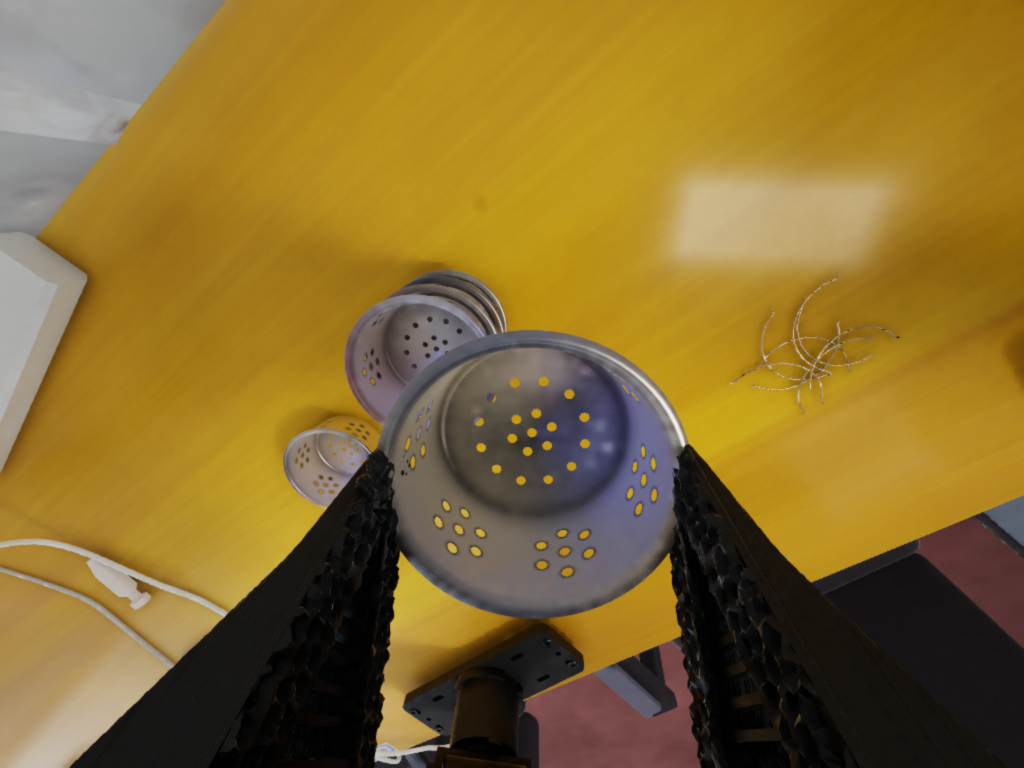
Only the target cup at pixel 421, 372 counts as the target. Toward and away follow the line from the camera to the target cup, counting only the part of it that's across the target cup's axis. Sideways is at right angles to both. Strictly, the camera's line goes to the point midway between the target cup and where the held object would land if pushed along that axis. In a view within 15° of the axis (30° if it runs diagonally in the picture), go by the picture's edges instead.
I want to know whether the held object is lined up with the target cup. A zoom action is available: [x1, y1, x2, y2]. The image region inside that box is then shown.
[210, 0, 830, 620]
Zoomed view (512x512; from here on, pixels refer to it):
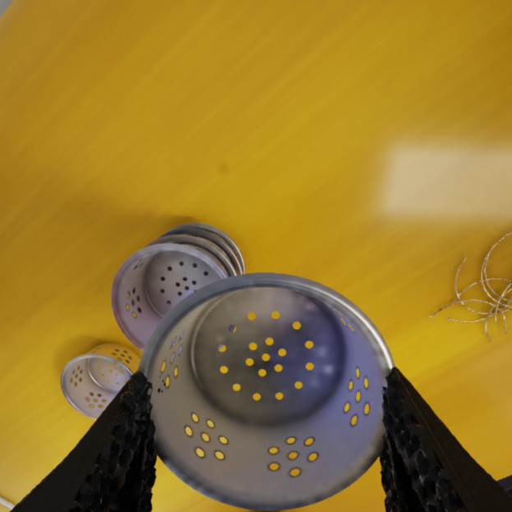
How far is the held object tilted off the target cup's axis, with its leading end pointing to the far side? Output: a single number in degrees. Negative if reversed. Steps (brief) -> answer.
Leading end at (265, 356)
30 mm back along its center line: (264, 394)
If it were straight, that would be at (264, 406)
The difference has a component of 11.1 px to the near side
At about 2.8 px/mm, that's 11.1 / 2.8 = 4.0 mm
Its rear end leans asin(4.0 / 30) = 8° that way, so its leading end points to the far side
=> 8
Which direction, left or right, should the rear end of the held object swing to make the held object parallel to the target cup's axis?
Right
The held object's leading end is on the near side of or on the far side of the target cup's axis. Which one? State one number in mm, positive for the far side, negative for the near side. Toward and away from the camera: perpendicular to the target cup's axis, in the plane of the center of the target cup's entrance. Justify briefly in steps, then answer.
Leading end at (265, 356), target cup at (174, 307)
Gap along the axis ≈ 69.5 mm
Pushed straight in, it lands at (267, 294)
Its miss has a component of 43.8 px to the near side
Scale that way ≈ 1.62 px/mm
Offset = 43.8 / 1.62 = 27.0 mm
=> -27.0
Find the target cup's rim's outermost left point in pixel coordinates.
(117, 287)
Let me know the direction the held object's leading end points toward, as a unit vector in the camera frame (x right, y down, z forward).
[0.05, -0.26, 0.96]
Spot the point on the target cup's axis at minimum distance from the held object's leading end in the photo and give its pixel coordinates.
(130, 372)
